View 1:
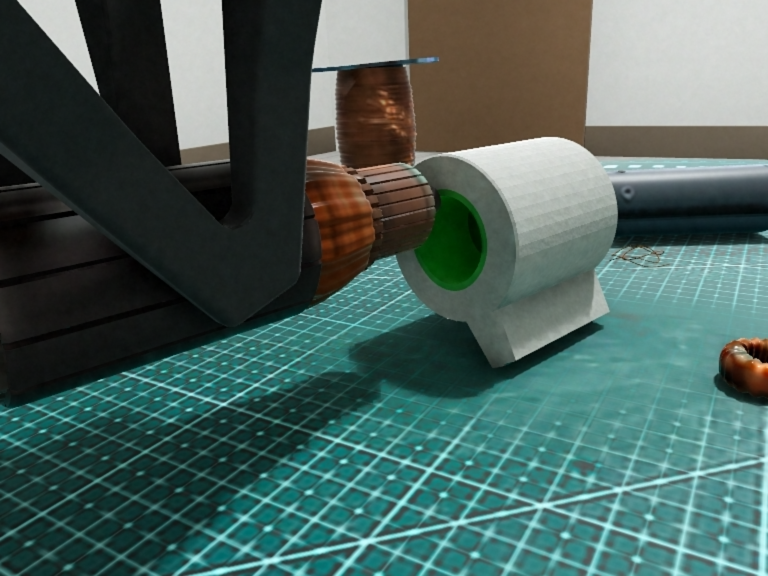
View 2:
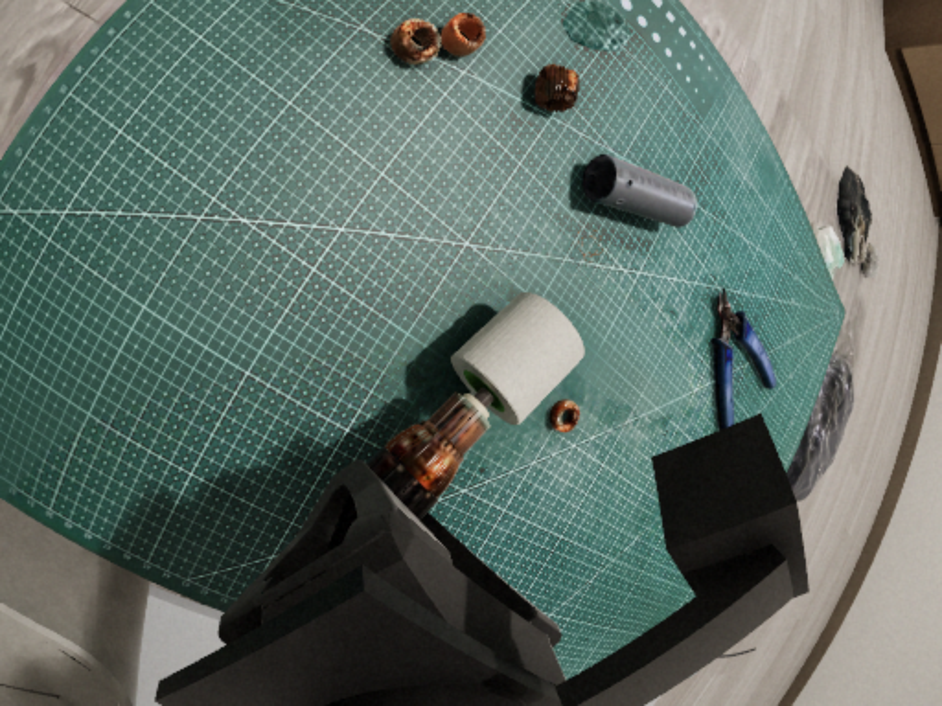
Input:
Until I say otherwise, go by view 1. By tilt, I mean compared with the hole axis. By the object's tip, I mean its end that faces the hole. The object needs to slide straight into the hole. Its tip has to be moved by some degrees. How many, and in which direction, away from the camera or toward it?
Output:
2 degrees, toward the camera.

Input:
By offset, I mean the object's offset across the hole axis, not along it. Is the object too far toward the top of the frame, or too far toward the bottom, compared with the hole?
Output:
Too far toward the top
